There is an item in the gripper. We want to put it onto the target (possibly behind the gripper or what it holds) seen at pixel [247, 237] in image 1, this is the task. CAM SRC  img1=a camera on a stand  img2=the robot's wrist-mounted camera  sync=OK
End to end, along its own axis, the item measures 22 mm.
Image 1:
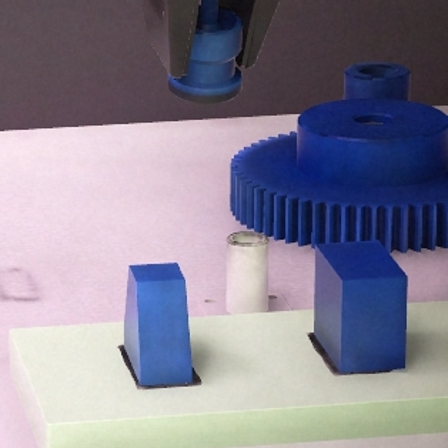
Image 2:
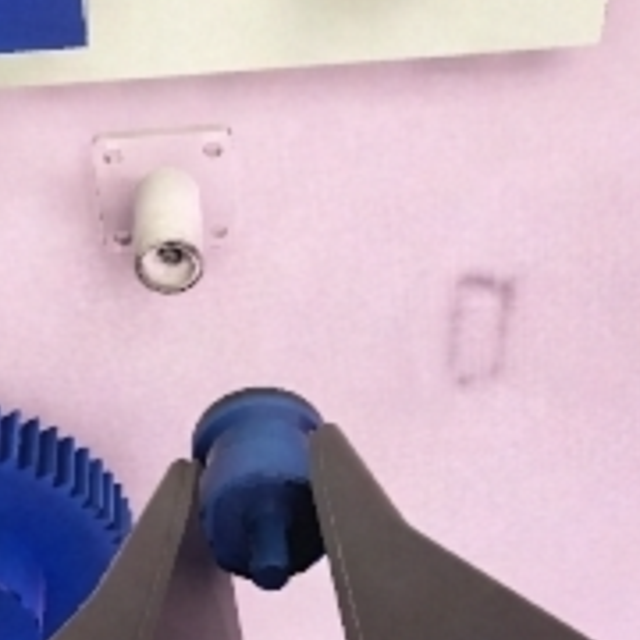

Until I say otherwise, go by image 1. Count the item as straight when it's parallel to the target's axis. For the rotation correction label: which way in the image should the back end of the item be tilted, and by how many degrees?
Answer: Left, 3°
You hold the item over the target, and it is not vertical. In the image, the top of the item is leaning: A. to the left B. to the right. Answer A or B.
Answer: B
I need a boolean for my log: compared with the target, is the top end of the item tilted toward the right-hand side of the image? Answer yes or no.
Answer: yes
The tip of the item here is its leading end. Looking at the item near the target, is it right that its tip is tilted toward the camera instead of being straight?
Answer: No
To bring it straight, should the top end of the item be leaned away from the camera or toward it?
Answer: Lean it 11 degrees away from the camera.
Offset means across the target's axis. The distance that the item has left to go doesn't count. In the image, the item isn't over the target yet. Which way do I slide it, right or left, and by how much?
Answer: Right, 8.5 mm
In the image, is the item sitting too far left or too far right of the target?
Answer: Left
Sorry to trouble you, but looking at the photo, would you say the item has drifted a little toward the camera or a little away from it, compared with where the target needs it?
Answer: toward
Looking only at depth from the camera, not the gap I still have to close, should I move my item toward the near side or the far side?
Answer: Toward the far side.
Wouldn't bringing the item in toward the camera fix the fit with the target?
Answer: No
